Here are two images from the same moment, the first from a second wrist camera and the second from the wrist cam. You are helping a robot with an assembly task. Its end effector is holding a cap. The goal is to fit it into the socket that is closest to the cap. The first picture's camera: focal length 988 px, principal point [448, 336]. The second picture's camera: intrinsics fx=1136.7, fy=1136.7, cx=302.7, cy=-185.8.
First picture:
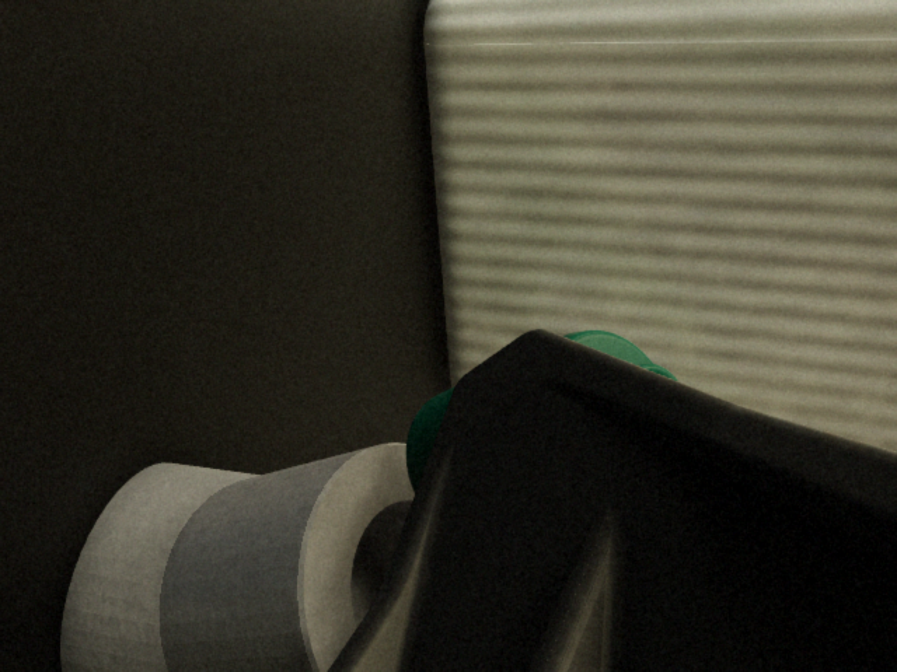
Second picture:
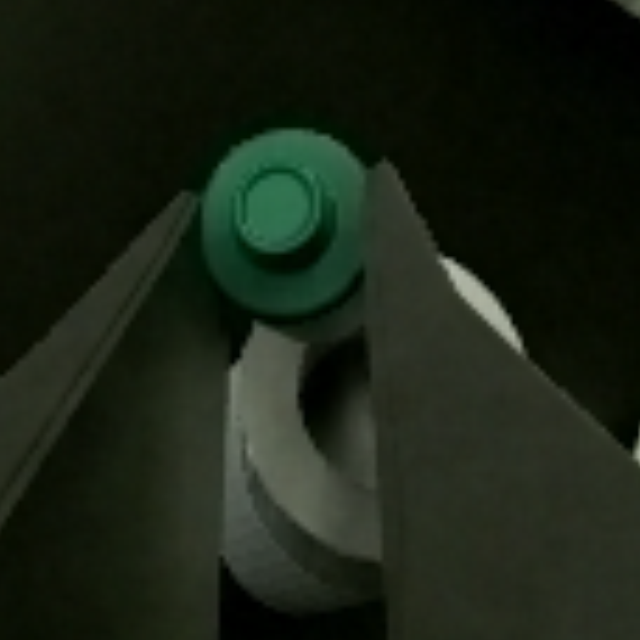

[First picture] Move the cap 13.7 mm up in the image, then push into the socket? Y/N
No. That move goes the wrong way. Tilt the cap's rear end 12° farther from the camera, pivoting on its leading end. Move the cap 13.7 mm down in the image. Then push it straight in.

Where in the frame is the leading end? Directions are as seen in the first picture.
[464, 462]

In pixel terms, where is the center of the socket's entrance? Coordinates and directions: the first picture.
[417, 591]

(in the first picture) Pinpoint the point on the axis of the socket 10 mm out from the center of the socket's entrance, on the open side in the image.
[482, 583]

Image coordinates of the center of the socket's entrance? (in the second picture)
[386, 387]

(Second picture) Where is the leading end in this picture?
[317, 268]

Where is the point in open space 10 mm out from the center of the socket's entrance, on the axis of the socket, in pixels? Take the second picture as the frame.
[393, 364]

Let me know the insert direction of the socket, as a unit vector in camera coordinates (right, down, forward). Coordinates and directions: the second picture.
[-0.02, 0.65, 0.76]

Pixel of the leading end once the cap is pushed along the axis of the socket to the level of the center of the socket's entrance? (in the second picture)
[314, 296]

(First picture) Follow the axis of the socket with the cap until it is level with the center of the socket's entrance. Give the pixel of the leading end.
[399, 477]

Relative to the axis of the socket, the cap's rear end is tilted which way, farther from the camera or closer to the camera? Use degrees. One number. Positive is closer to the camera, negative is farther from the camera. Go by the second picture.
+9
